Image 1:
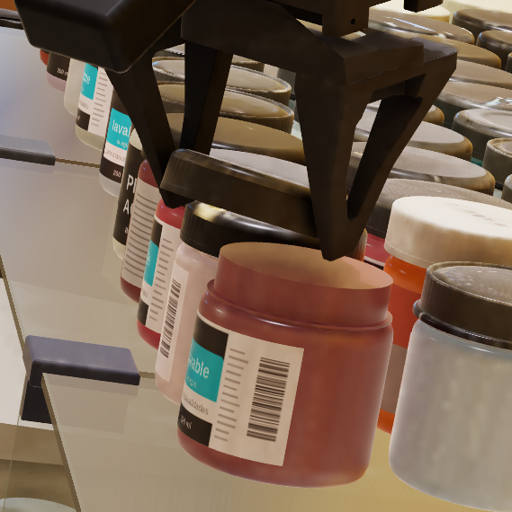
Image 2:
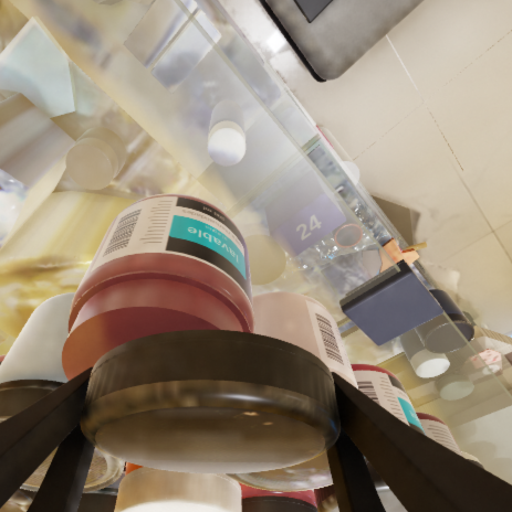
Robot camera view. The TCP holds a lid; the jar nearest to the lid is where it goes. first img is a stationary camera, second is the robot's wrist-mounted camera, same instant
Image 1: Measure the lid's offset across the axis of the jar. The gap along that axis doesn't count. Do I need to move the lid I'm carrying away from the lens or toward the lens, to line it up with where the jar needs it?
I need to move it toward the lens.

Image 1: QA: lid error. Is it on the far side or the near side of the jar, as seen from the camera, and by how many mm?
Far side, 4.4 mm

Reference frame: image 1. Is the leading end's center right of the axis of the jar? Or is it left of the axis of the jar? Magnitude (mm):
Left, 20.6 mm

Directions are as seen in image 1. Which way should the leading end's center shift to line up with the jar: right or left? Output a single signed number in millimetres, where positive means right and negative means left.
+20.6

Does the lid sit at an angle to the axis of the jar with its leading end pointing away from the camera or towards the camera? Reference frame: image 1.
Towards

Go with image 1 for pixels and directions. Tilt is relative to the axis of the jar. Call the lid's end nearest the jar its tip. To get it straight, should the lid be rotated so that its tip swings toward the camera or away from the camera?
Away from the camera

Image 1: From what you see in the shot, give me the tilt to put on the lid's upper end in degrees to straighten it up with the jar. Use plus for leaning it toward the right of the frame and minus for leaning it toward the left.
-7°

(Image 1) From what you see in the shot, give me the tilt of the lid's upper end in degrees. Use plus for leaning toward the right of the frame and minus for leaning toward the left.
7°
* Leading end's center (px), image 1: (255, 217)
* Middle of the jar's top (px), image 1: (306, 265)
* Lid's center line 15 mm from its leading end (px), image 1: (268, 176)
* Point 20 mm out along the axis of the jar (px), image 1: (316, 209)
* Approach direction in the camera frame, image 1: [-0.18, 0.96, 0.20]
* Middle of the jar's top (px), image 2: (155, 373)
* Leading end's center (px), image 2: (212, 392)
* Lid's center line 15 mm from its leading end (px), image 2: (210, 446)
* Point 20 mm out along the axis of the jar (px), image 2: (145, 430)
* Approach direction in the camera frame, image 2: [0.00, -0.61, 0.79]
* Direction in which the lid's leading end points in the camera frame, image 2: [0.01, -0.77, 0.64]
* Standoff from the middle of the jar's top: 12.6 mm
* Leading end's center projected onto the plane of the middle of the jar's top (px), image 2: (213, 358)
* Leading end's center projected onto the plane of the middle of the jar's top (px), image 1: (248, 252)

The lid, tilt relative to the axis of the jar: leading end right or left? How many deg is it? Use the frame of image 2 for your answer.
Left, 1°

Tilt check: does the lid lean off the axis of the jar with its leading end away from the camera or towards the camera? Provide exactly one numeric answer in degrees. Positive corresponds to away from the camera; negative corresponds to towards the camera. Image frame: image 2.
-12

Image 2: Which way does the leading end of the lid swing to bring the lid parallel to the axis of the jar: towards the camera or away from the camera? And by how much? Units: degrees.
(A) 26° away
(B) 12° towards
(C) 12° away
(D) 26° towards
C
